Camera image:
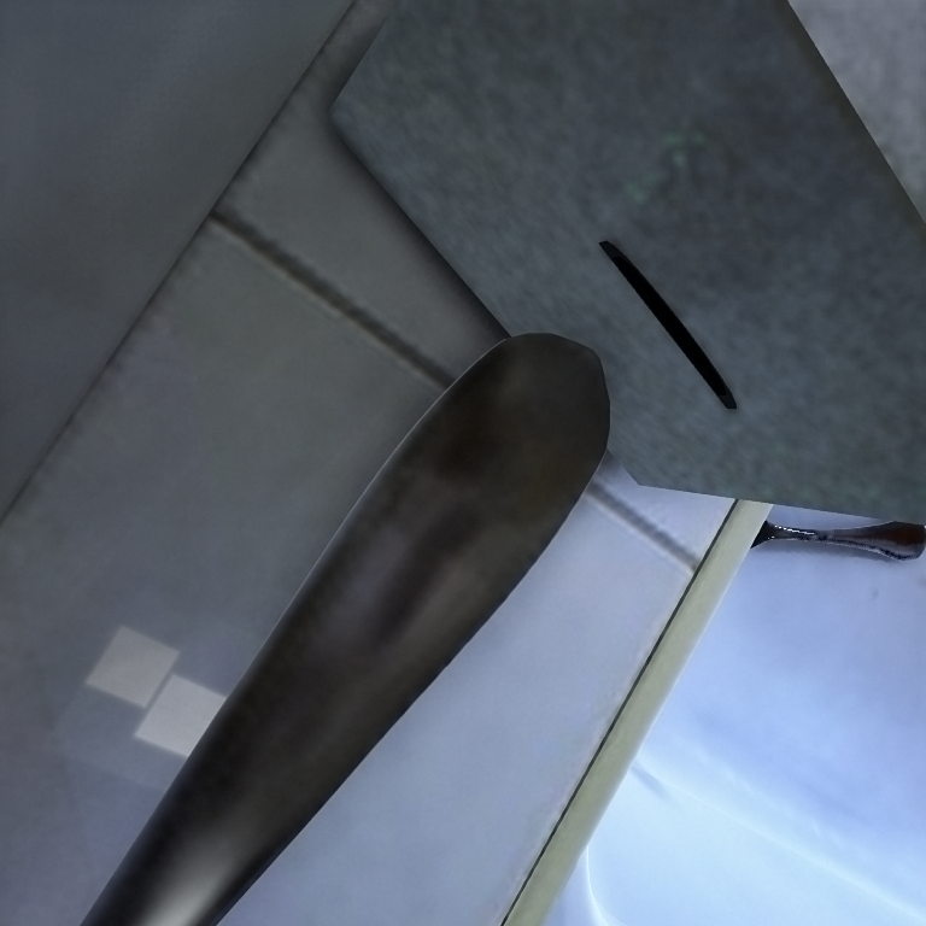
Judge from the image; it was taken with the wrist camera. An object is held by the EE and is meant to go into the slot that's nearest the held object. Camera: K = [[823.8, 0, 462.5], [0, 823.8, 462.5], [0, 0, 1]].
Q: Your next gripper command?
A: Tilt the object's tail end 4° left and 7° away from the camera, pivoting on its leading end. Shift the object 5 mm right and 5 mm toward the camera. Then push it straight in.
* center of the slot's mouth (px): [674, 327]
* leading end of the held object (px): [591, 353]
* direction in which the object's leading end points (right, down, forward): [0.59, -0.73, 0.34]
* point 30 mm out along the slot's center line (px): [508, 515]
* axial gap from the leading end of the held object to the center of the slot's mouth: 7 mm
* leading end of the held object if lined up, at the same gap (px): [637, 370]
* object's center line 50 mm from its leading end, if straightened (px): [299, 673]
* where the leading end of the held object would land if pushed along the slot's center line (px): [628, 313]
